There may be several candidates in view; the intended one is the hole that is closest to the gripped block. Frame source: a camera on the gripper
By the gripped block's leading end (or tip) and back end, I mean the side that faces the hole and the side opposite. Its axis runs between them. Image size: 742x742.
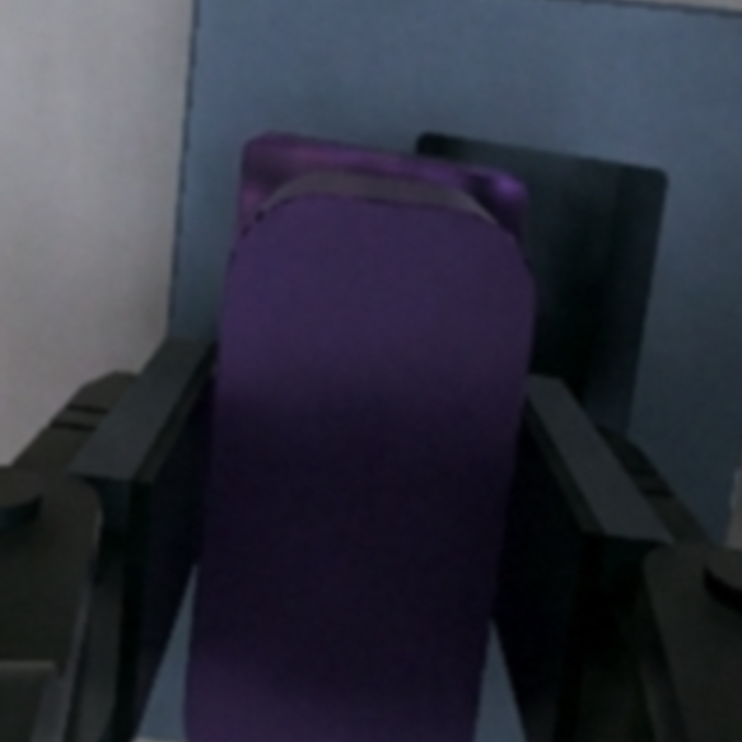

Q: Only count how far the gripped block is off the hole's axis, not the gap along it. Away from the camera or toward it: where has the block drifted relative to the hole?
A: Toward it
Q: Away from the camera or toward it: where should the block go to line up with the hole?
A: Away from it
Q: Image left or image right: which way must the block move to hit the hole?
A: Image right
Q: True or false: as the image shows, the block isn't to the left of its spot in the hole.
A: False
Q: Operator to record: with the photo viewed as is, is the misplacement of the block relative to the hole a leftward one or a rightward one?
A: Leftward
